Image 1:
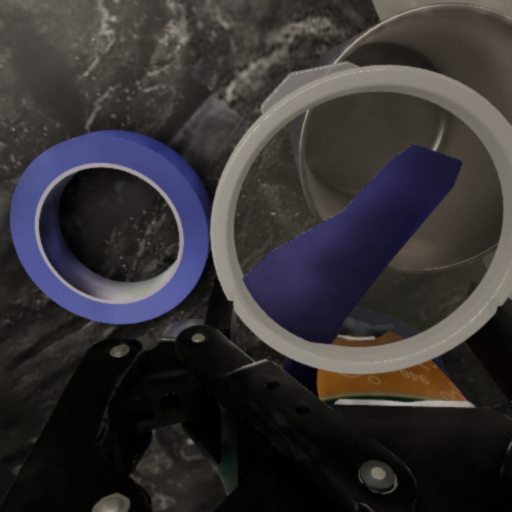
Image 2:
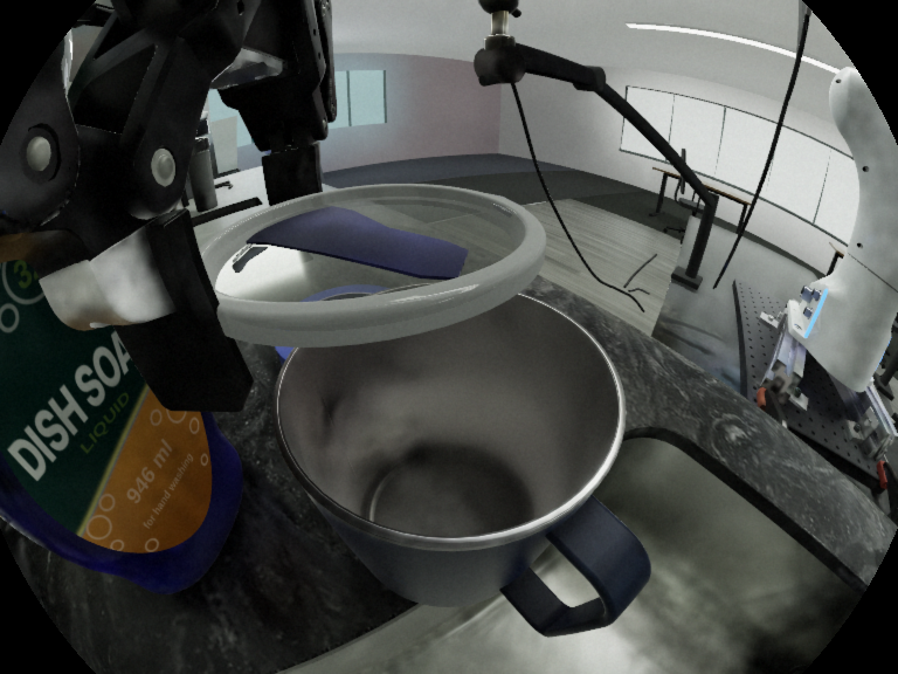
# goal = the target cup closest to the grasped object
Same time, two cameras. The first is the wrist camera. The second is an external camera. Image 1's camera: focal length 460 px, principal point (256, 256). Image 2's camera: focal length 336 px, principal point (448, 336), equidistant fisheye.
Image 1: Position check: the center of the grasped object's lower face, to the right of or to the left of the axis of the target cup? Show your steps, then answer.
Leading end at (359, 236), target cup at (431, 152)
Gap along the axis ≈ 23.4 mm
Pushed straight on, it lands at (347, 215)
Its miss has a component of 77.5 px left
Scale that way ≈ 2.95 px/mm
Offset = 77.5 / 2.95 = 26.3 mm
Answer: left
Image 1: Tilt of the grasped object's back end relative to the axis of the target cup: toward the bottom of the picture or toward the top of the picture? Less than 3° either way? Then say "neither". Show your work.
Leading end at (359, 236)
10 mm back along its center line: (366, 248)
If it were straight, that would be at (366, 248)
The difference has a component of 0.3 px toward the top of the picture
At about 3.33 px/mm, that's 0.3 / 3.33 = 0.1 mm
Its back end leans asin(0.1 / 10) = 1° that way, so its leading end points toward the bottom of the picture
Answer: neither
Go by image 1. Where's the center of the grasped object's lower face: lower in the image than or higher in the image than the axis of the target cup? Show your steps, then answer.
Leading end at (359, 236), target cup at (431, 152)
Gap along the axis ≈ 23.4 mm
Pushed straight on, it lands at (347, 215)
Its miss has a component of 63.0 px toward the bottom of the picture
Scale that way ≈ 2.91 px/mm
Offset = 63.0 / 2.91 = 21.6 mm
Answer: lower
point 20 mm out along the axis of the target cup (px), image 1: (454, 163)
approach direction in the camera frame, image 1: [0.03, -0.36, 0.93]
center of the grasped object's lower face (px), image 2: (358, 240)
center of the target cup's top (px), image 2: (449, 365)
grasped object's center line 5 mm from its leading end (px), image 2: (356, 223)
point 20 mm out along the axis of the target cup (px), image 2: (450, 293)
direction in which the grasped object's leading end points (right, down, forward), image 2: [-0.01, 0.80, 0.60]
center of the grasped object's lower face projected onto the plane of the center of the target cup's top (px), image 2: (368, 313)
